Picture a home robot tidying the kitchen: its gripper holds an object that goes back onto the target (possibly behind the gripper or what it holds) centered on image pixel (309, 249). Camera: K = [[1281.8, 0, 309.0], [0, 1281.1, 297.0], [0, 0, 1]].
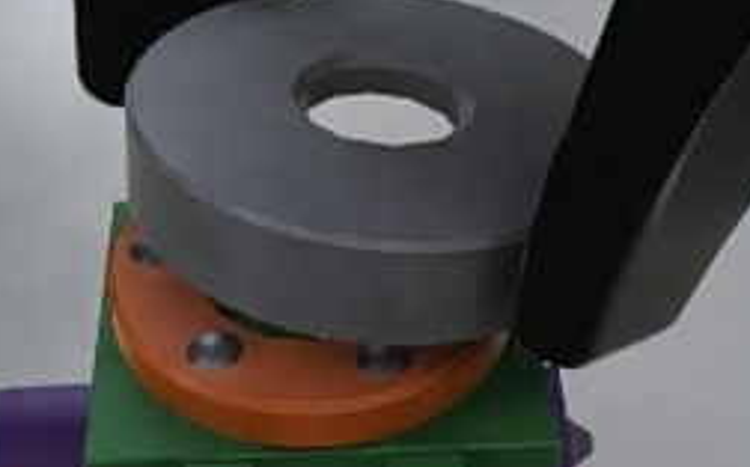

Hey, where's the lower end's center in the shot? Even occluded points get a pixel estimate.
[372, 191]
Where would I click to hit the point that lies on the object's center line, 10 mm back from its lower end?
[383, 100]
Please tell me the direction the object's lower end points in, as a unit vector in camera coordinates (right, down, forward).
[-0.06, 0.79, 0.61]
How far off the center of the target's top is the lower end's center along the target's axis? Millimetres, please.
5 mm
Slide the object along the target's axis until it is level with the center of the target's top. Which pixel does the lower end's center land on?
[372, 231]
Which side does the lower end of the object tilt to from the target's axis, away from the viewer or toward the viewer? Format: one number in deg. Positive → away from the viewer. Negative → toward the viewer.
-6
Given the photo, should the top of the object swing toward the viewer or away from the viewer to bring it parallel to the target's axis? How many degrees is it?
6° toward
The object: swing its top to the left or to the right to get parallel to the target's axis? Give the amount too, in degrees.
6° left
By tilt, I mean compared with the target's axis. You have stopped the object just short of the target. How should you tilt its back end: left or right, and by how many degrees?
Left, 6°
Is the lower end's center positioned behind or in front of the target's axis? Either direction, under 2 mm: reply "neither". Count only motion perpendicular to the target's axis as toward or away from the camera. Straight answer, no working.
behind
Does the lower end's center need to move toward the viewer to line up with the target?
yes
